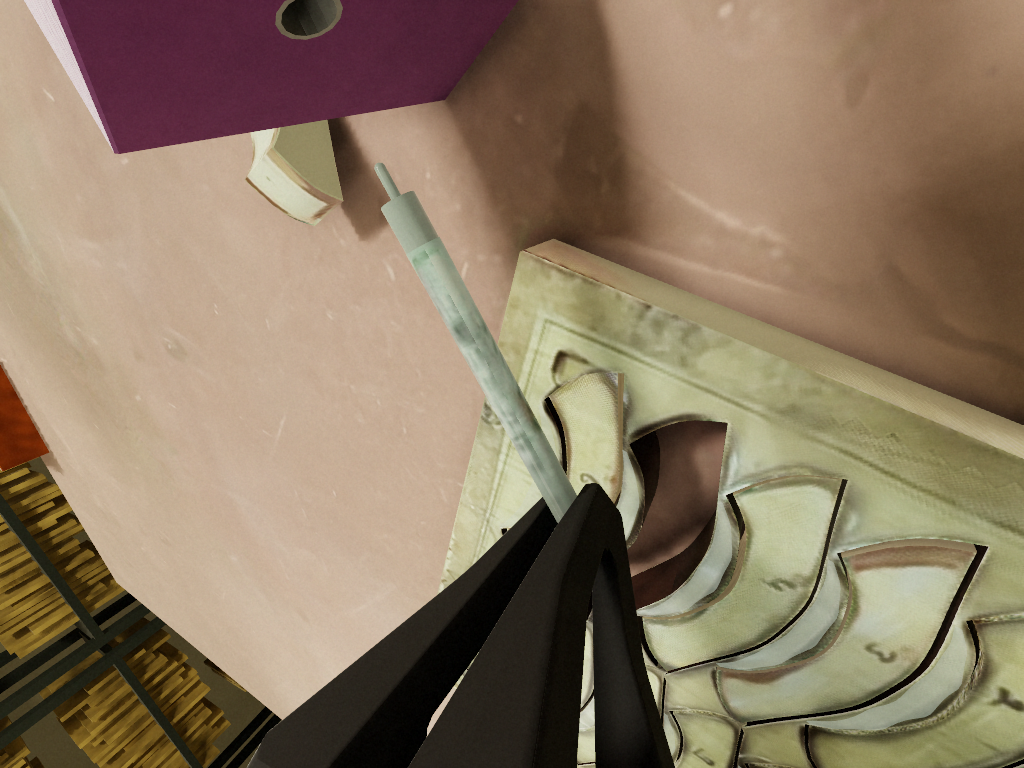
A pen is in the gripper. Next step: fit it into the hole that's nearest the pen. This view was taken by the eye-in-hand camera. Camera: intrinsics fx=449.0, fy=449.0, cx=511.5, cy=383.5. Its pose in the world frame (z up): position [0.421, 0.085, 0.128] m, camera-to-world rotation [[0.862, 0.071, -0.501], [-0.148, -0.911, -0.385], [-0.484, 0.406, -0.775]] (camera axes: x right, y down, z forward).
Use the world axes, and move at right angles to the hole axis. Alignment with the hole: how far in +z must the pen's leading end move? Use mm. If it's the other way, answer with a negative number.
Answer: 0
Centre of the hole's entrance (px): (309, 16)
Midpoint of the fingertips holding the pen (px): (587, 499)

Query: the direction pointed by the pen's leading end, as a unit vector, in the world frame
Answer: [-0.30, 0.95, 0.11]

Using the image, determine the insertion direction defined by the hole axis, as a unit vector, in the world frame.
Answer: [-0.30, 0.95, 0.00]
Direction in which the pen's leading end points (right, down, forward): [-0.45, -0.84, -0.29]
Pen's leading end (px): (377, 162)

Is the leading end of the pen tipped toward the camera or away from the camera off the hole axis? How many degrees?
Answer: 4° toward

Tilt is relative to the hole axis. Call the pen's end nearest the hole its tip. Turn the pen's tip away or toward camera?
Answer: away
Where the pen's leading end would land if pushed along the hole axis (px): (309, 16)

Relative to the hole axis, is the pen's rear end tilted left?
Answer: No

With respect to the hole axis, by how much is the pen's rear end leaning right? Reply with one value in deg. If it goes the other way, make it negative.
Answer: 4

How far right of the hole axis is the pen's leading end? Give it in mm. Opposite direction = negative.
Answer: 0
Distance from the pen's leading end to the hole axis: 0 mm
